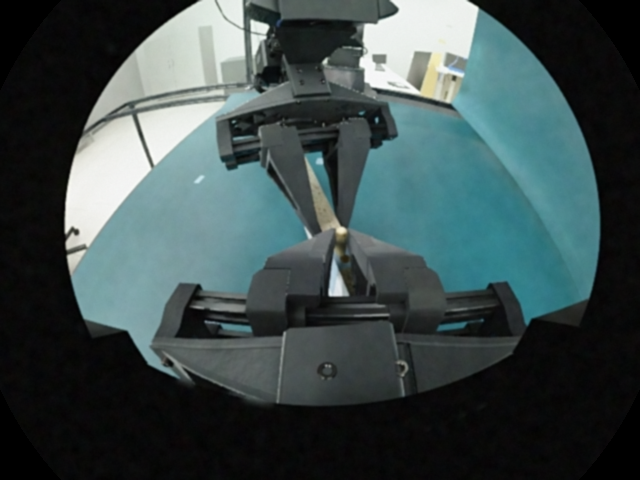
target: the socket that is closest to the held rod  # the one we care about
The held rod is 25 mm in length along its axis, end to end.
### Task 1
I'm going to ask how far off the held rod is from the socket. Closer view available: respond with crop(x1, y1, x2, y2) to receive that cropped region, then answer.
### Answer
crop(310, 200, 410, 300)
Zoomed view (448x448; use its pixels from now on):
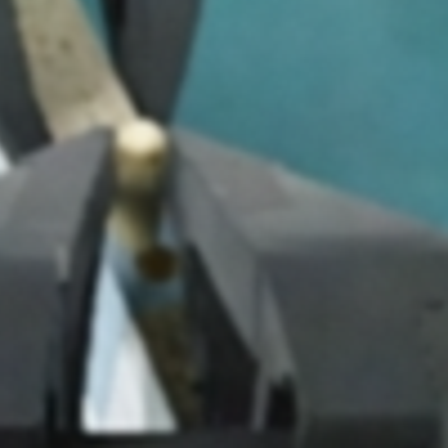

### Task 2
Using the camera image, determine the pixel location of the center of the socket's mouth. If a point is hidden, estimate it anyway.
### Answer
x=157, y=262

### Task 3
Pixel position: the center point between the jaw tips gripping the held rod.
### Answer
x=140, y=138

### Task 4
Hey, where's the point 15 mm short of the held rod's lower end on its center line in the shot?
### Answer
x=139, y=179

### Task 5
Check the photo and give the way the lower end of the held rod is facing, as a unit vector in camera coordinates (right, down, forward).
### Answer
[0.04, 0.64, 0.77]

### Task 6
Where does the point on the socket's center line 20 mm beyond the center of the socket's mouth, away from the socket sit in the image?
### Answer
x=172, y=184

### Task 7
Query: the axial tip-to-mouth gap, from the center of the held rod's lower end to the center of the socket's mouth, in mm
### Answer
1.6 mm

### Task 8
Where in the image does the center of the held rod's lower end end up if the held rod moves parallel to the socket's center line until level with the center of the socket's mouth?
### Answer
x=135, y=242

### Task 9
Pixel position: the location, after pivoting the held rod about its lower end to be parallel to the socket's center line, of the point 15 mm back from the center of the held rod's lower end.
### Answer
x=146, y=178

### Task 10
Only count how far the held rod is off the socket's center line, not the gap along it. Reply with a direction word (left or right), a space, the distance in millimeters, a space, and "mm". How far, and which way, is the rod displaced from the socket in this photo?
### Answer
left 4.1 mm

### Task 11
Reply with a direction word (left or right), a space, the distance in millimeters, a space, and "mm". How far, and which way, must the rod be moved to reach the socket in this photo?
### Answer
right 4.1 mm

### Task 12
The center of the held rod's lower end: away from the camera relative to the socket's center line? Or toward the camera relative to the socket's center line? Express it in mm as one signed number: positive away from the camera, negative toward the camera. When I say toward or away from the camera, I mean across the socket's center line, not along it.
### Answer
3.3
